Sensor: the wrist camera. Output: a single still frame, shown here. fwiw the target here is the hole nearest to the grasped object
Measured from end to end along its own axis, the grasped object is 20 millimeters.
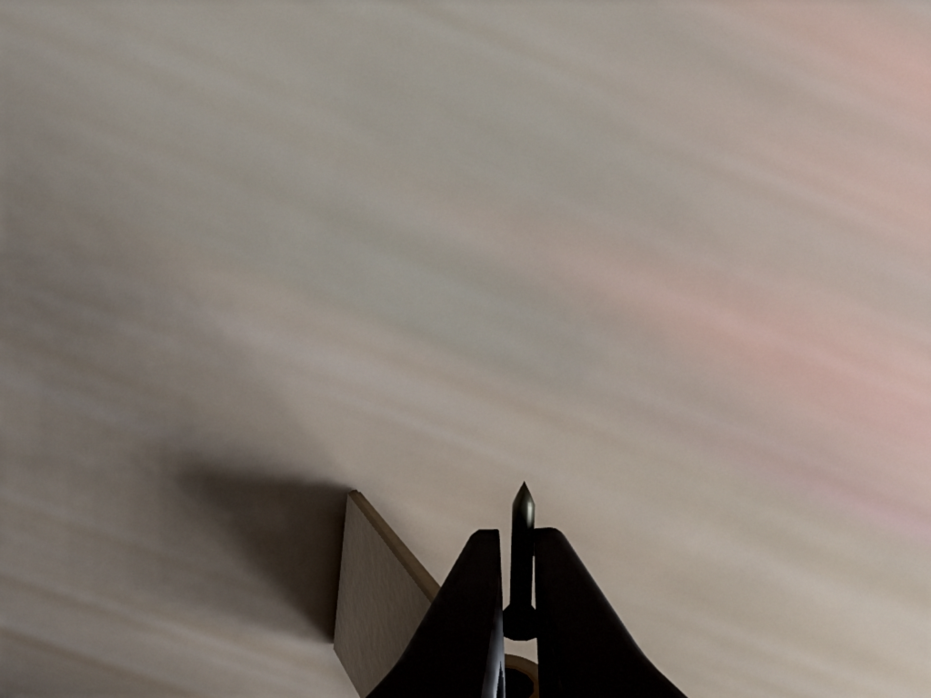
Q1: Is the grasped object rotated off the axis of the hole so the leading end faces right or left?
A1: right
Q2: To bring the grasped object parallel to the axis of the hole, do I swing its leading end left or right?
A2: left
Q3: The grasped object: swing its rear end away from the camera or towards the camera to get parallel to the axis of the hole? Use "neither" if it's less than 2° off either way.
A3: neither
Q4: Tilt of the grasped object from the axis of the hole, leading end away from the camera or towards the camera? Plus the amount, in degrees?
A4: away, 1°
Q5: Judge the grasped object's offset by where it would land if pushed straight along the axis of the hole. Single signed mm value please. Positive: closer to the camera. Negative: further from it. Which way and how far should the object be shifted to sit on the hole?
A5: -1.8
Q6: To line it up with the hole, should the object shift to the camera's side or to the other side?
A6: the other side
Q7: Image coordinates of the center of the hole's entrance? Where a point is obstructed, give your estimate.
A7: [509, 684]
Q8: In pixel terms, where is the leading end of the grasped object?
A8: [519, 626]
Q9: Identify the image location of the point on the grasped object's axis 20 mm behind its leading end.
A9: [524, 481]
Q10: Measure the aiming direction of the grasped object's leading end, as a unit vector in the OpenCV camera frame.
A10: [-0.01, 0.95, 0.30]
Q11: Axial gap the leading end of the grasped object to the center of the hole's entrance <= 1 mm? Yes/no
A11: no
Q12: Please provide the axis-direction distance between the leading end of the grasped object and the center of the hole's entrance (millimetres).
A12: 10.0 mm
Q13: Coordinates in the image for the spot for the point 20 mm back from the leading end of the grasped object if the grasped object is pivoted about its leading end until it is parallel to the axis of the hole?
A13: [543, 482]
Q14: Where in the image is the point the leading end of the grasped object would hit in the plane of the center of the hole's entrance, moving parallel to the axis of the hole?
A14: [508, 693]
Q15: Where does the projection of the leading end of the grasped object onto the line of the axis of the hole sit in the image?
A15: [520, 618]
